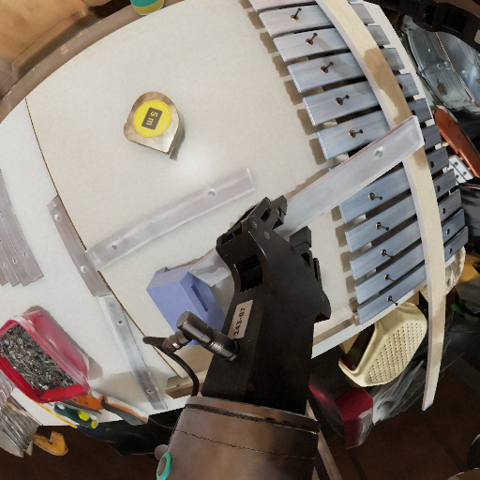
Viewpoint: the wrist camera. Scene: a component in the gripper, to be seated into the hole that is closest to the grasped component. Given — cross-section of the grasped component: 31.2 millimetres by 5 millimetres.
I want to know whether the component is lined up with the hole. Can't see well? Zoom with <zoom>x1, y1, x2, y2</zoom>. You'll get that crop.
<zoom>130, 180, 260, 310</zoom>
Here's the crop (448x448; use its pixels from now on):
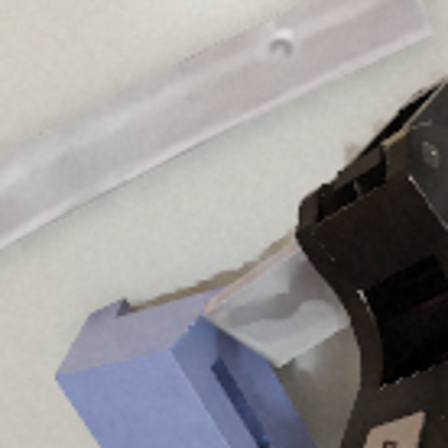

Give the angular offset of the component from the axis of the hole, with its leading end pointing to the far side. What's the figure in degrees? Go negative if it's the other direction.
3

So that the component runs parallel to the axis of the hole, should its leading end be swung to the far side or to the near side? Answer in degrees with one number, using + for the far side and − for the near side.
-3

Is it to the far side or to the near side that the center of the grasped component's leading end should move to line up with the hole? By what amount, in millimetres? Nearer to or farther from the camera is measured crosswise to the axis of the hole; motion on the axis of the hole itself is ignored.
Near side, 2.0 mm

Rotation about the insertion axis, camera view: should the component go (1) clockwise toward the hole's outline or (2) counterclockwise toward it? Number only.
1

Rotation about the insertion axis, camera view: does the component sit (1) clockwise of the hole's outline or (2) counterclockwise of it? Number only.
2

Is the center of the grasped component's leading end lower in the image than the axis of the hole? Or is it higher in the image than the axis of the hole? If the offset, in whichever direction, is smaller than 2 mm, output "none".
Higher

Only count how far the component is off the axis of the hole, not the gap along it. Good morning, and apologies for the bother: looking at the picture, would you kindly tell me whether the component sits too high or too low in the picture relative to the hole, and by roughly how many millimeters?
Too high, by 19.7 mm

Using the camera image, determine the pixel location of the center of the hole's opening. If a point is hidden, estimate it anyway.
(241, 406)

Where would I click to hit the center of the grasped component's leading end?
(240, 337)

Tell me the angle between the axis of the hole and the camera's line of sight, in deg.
53°

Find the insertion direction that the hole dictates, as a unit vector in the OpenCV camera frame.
[-0.87, 0.28, 0.42]

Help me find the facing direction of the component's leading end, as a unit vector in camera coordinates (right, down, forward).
[-0.75, 0.51, 0.41]

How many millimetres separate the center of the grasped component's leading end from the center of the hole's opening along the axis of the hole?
3.8 mm

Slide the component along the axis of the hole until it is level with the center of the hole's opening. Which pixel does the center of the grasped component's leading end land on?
(230, 340)
